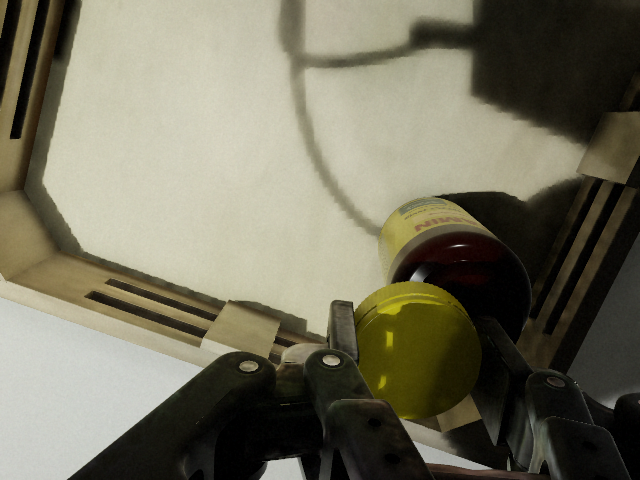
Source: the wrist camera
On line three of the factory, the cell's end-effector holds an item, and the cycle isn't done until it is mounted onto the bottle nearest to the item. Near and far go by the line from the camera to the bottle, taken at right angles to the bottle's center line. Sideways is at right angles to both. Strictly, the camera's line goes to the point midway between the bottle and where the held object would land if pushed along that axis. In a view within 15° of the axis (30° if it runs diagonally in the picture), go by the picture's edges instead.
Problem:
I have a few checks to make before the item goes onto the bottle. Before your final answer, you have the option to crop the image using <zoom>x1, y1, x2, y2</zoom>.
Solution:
<zoom>240, 100, 600, 460</zoom>
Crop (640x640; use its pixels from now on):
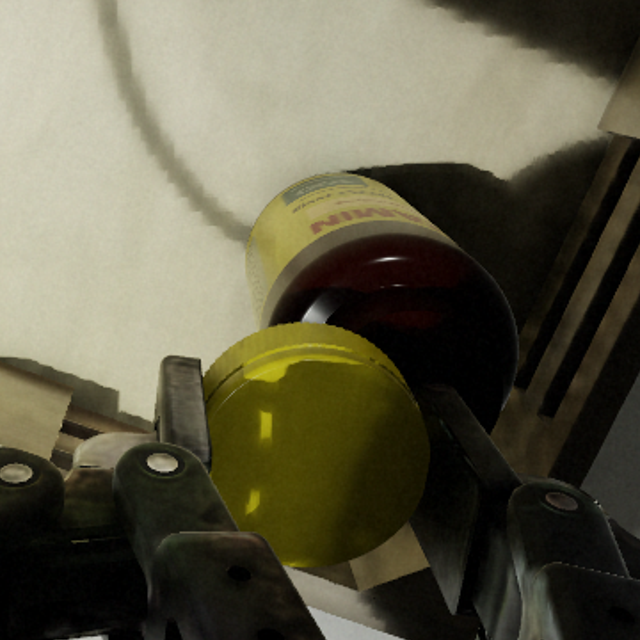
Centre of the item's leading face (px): (299, 426)
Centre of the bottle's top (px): (412, 395)
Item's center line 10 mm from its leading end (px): (308, 454)
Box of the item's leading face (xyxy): [187, 321, 412, 525]
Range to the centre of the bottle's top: 18.1 cm
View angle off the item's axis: 28 degrees
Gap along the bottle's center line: 5 mm
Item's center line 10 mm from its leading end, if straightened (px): (305, 450)
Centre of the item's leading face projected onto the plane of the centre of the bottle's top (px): (297, 416)
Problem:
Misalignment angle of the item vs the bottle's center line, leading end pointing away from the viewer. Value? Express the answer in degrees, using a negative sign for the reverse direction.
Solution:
-4
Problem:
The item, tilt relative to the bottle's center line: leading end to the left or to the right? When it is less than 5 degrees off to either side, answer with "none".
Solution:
none
